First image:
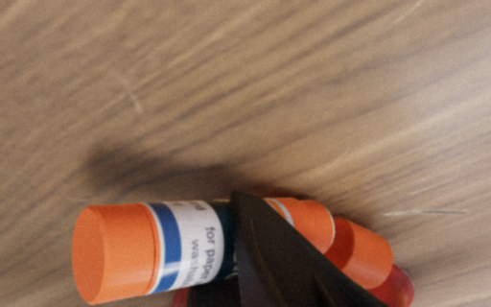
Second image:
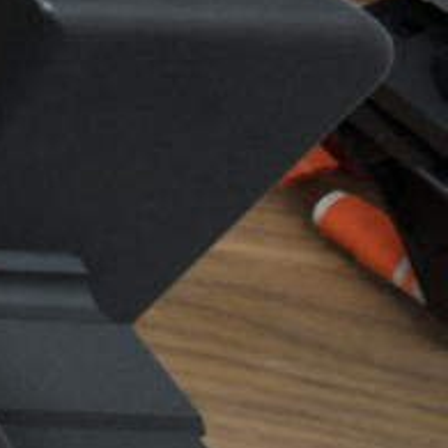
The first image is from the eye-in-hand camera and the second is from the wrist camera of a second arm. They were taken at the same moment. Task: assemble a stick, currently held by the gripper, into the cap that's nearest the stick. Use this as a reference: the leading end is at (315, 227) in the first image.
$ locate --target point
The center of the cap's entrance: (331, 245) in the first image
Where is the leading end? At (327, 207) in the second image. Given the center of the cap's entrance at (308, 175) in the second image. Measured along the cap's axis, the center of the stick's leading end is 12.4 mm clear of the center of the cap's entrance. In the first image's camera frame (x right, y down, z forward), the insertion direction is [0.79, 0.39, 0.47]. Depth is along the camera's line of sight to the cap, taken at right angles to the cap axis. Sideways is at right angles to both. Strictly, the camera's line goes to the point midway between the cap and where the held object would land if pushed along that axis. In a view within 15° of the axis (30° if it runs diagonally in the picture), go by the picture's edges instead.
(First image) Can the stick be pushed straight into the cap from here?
Not yet. Tilt the stick's tail end 18.6 degrees toward the top of the picture and 13.0 degrees away from the viewer, pivoting on its leading end. Shift the stick 4.5 mm toward the bottom of the picture and 0.5 mm away from the viewer. Then guide it straight in.
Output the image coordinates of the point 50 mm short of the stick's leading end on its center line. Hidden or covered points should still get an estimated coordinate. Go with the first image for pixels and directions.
(221, 238)
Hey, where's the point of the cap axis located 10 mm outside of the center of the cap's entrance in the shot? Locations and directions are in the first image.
(315, 239)
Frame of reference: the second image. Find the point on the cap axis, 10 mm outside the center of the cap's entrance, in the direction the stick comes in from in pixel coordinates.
(332, 198)
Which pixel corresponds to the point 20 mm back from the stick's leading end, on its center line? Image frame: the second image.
(390, 247)
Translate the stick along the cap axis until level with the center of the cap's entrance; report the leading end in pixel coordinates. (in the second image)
(297, 178)
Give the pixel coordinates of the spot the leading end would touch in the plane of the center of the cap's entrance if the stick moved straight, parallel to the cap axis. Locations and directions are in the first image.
(336, 236)
